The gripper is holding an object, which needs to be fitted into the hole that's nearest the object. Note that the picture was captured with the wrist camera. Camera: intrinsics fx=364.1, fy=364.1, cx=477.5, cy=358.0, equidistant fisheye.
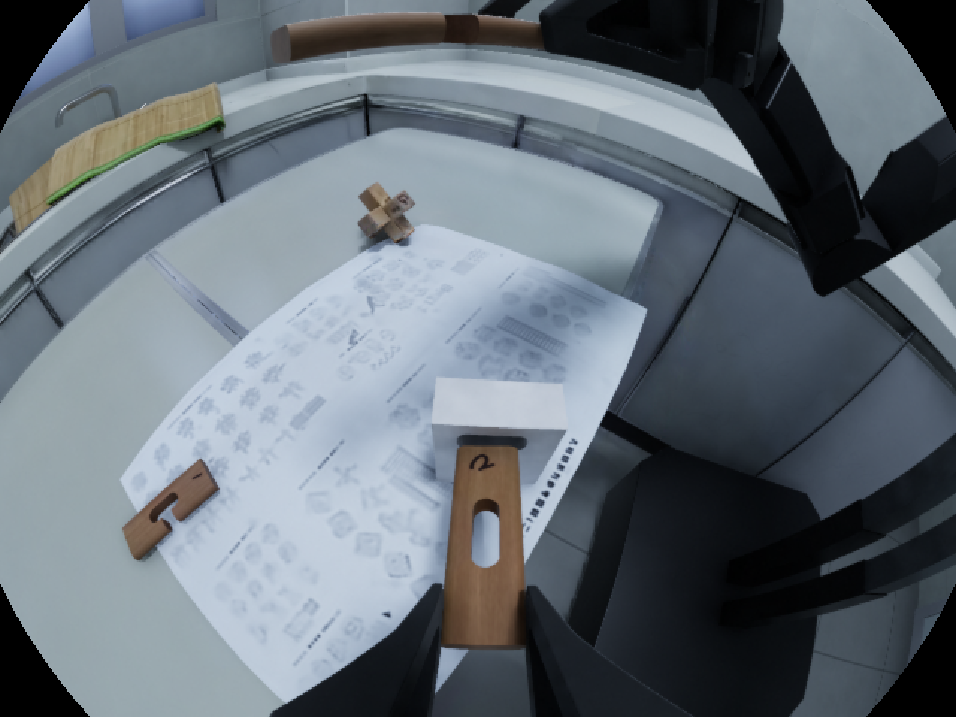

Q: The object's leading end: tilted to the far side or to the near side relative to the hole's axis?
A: Far side
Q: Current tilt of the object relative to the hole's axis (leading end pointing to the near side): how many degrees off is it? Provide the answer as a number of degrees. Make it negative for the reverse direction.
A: -16
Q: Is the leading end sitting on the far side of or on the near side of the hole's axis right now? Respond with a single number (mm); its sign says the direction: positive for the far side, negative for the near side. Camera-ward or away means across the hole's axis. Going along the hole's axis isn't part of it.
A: -0.3
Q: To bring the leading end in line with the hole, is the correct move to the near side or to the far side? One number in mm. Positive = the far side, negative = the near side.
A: 0.3
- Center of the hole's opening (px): (492, 442)
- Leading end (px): (487, 452)
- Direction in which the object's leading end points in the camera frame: [0.03, -0.56, 0.83]
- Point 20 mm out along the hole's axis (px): (492, 482)
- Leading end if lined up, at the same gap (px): (492, 453)
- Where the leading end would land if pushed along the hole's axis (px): (487, 442)
